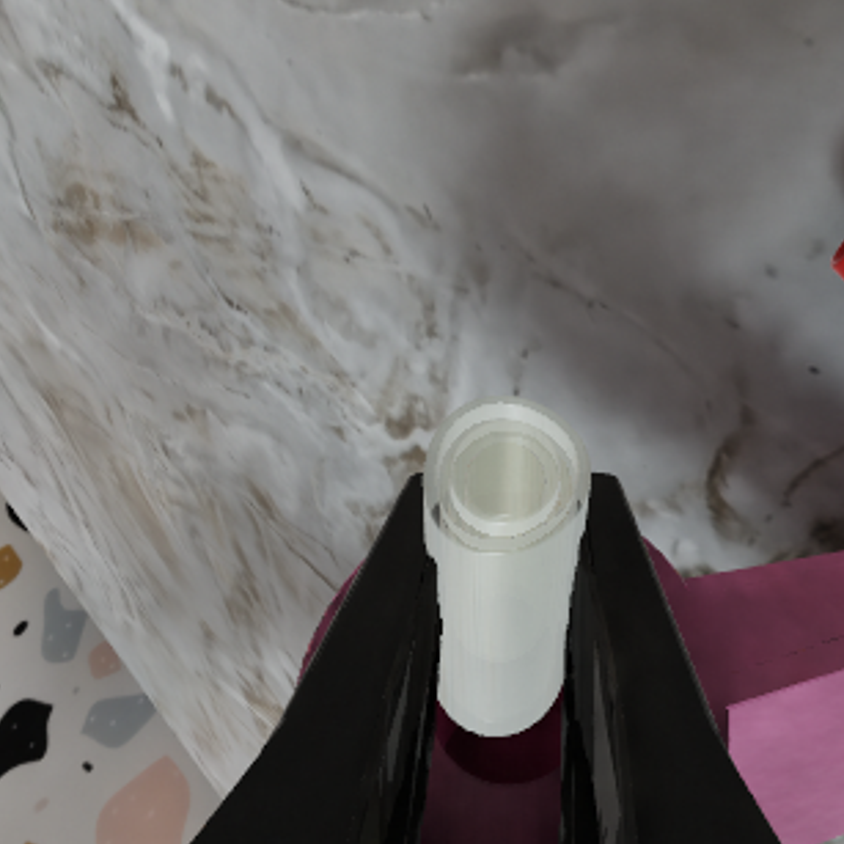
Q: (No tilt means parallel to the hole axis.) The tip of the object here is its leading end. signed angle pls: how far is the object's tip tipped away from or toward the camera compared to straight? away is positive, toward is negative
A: +6°
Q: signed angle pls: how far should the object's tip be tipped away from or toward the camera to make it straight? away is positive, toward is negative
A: -6°
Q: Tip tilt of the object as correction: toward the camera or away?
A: As correction, the tip should be tilted 6° toward the camera.
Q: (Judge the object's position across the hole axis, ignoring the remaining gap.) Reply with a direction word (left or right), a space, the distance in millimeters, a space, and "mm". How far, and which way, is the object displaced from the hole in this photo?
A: left 1.5 mm
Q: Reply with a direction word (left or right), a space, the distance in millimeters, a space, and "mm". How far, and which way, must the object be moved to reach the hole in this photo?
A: right 1.5 mm
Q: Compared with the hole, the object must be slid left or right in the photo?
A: Right
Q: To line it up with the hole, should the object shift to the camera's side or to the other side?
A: the camera's side
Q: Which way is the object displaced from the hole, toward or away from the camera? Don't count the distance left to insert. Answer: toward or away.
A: away
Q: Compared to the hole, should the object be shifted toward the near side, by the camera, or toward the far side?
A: Toward the near side, 1.6 mm.
